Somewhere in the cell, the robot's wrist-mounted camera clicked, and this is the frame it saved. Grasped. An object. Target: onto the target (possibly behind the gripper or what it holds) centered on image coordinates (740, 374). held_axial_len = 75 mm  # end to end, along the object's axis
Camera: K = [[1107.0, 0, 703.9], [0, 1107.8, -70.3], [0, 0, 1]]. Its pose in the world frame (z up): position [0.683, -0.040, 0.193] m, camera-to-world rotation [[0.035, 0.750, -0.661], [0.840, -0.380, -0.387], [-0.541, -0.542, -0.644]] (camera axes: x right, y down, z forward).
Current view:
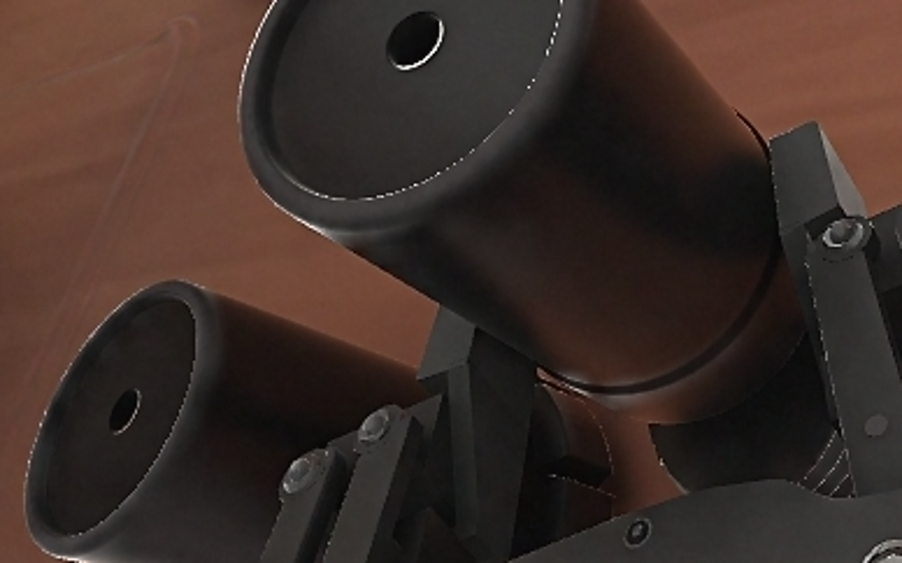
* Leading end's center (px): [683, 270]
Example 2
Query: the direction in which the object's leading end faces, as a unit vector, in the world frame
[-0.07, -0.20, -0.98]
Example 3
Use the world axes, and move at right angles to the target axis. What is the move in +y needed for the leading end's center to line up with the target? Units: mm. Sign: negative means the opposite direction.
2.6
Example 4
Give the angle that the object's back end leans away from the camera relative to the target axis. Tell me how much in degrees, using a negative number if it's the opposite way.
-12
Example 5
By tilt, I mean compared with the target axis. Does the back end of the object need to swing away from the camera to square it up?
Yes
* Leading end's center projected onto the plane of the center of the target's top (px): [721, 294]
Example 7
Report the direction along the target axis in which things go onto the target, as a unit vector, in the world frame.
[0.00, 0.00, -1.00]
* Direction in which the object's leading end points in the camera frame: [0.36, 0.55, 0.75]
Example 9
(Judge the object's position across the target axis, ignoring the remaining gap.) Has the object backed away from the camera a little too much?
Yes
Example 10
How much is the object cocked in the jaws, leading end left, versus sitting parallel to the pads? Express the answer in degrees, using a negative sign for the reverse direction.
2
